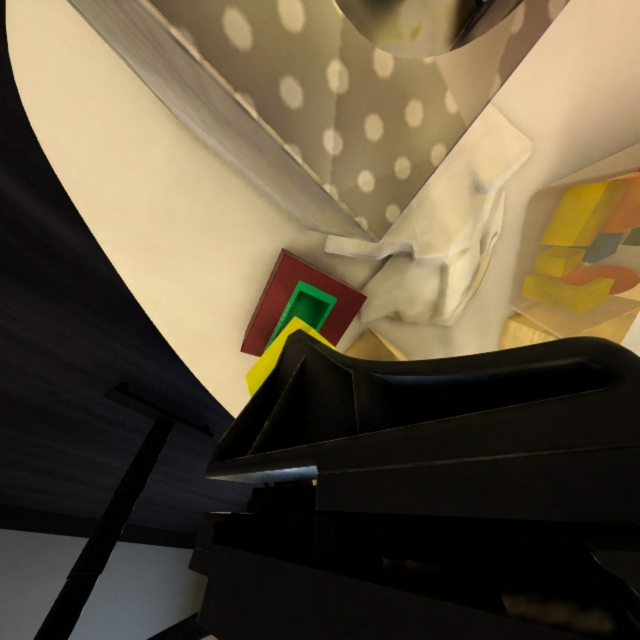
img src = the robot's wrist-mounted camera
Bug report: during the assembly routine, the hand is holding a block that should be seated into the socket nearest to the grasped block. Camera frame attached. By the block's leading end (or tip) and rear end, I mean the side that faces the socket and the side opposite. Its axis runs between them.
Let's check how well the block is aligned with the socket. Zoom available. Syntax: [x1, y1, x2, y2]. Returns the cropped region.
[200, 260, 350, 410]
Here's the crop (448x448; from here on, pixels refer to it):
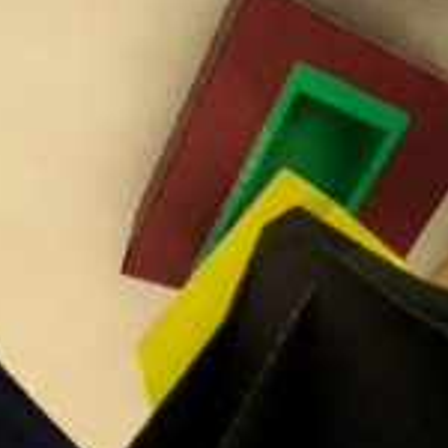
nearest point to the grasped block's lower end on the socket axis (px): (309, 241)
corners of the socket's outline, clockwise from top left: (297, 89), (389, 131), (299, 285), (210, 258)
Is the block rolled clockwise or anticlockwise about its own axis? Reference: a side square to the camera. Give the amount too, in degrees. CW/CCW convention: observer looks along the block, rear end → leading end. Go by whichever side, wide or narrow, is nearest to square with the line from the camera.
anticlockwise, 16.7°
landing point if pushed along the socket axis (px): (246, 231)
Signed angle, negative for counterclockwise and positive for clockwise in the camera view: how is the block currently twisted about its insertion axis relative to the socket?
19.5°
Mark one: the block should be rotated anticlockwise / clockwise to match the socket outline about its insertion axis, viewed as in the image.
anticlockwise
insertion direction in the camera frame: [-0.22, -0.45, 0.87]
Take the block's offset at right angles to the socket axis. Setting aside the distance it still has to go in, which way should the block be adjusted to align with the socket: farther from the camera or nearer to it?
Nearer
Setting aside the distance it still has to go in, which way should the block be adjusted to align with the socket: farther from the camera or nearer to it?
Nearer
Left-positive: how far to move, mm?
-17.1 mm
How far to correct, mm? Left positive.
-17.1 mm
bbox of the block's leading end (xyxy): [131, 165, 353, 390]
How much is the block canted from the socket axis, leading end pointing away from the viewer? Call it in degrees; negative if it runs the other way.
7.3
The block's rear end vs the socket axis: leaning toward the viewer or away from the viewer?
toward
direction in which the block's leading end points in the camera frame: [-0.48, -0.28, 0.83]
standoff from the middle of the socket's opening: 25.0 mm
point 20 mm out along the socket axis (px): (307, 231)
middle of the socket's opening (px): (298, 196)
